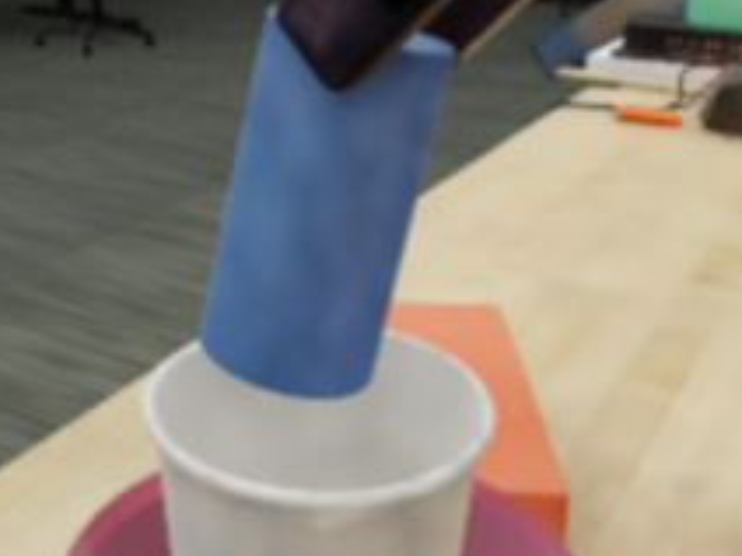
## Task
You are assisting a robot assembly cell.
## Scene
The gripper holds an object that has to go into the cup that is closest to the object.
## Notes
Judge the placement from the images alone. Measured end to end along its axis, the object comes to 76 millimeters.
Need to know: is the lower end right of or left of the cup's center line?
Left
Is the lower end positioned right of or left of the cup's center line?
Left
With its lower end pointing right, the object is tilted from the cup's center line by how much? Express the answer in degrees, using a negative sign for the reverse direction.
-12
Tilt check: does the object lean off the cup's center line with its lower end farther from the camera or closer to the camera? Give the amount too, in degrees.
1 deg closer
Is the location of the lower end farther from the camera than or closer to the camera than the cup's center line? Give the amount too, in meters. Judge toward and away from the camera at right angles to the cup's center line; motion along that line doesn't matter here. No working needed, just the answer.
0.0056 m farther
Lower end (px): [285, 355]
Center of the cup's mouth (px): [316, 395]
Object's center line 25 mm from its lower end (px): [310, 253]
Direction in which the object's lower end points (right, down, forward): [-0.21, 0.94, 0.27]
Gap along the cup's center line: 0.0068 m
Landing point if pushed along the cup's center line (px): [285, 383]
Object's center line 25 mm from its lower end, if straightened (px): [286, 250]
